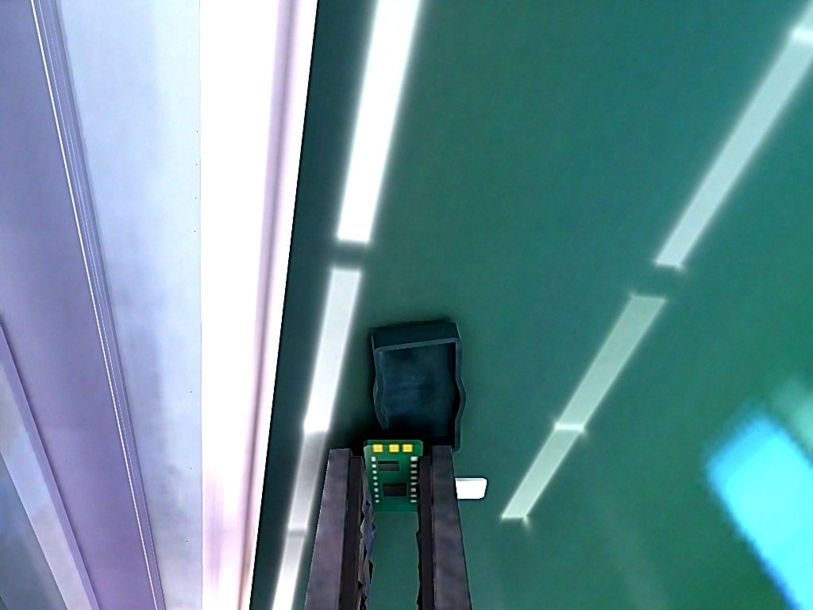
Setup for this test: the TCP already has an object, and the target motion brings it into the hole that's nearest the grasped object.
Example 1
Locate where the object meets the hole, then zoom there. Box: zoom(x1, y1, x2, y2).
zoom(220, 250, 580, 610)
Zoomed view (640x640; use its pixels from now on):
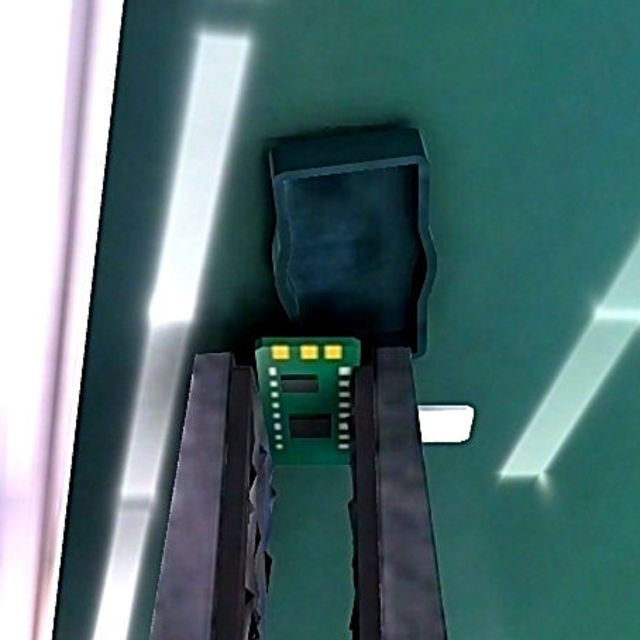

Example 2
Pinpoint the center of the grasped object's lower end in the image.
(310, 401)

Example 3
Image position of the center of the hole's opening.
(356, 274)

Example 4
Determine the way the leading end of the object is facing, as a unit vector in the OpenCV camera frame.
[0.00, -0.73, 0.69]

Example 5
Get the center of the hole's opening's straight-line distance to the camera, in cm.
10.9 cm

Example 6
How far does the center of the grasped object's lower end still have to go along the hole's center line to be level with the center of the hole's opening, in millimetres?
2 mm

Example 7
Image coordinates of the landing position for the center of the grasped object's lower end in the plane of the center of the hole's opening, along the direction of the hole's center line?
(307, 383)

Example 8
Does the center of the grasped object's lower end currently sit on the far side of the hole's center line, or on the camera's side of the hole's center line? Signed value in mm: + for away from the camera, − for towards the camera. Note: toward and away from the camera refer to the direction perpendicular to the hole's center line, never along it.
18

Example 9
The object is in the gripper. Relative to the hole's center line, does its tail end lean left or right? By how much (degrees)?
8° left

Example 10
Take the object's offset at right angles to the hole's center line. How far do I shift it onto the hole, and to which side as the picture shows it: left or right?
7 mm to the right

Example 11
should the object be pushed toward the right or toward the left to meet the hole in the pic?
toward the right

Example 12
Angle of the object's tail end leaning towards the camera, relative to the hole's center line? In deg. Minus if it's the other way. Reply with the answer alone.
-5

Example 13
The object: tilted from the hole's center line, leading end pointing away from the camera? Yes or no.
no
